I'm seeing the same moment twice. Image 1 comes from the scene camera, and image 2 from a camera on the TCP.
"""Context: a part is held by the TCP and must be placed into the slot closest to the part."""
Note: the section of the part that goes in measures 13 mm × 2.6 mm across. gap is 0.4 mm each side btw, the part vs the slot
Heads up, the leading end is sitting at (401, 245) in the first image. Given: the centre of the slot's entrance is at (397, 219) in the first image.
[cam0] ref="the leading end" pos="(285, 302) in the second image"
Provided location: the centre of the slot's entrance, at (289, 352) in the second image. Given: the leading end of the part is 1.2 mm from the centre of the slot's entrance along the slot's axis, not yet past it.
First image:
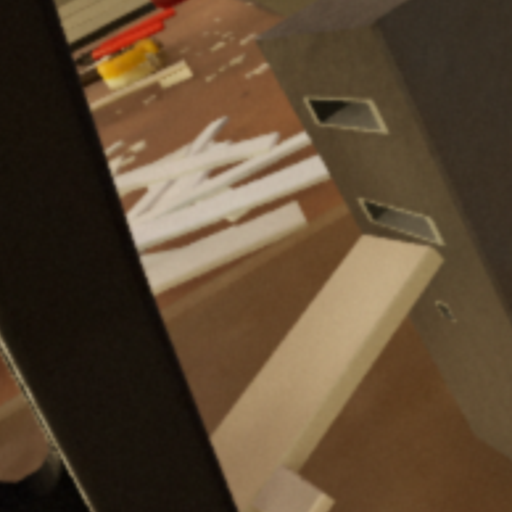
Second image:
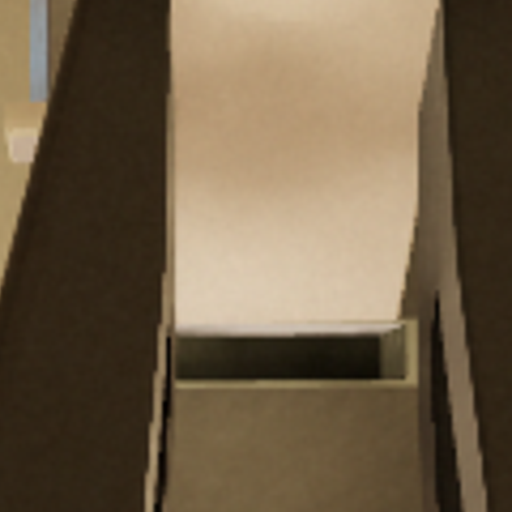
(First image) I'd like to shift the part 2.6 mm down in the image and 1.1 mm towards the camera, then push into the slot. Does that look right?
Not yet. That move goes the wrong way. Swing the part's rear end 14° up in the image, pivoting on its leading end. Shift the part 2.6 mm up in the image and 1.1 mm towards the camera. Then slide it straight in.
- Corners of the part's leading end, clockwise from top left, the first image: (363, 231), (431, 245), (444, 260), (375, 244)
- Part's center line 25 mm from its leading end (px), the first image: (271, 428)
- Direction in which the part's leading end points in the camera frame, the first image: [0.55, -0.76, 0.34]
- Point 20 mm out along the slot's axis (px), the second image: (333, 331)
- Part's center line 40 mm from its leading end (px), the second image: (291, 40)
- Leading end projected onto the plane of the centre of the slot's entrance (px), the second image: (283, 303)
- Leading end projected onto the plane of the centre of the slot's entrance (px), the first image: (409, 239)
